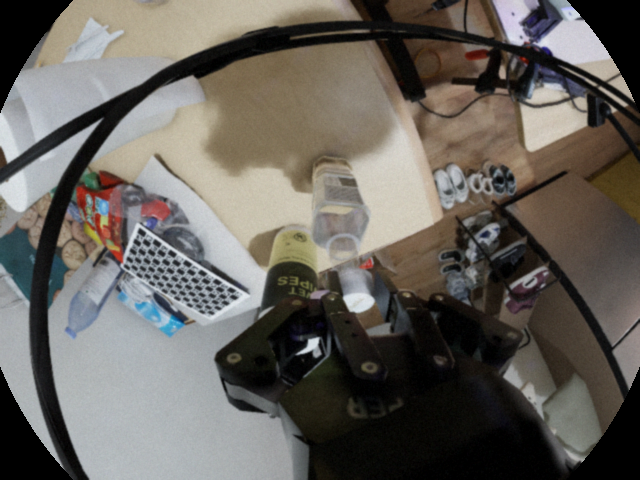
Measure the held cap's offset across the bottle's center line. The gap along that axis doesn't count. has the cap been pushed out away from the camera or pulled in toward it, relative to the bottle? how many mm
pulled in toward the camera, 3.4 mm
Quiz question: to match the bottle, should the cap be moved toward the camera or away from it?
Away from it
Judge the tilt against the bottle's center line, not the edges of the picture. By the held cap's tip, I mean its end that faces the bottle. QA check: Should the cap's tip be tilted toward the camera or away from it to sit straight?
The tip should be tilted 7° away from the camera.
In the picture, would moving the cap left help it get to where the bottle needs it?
Yes
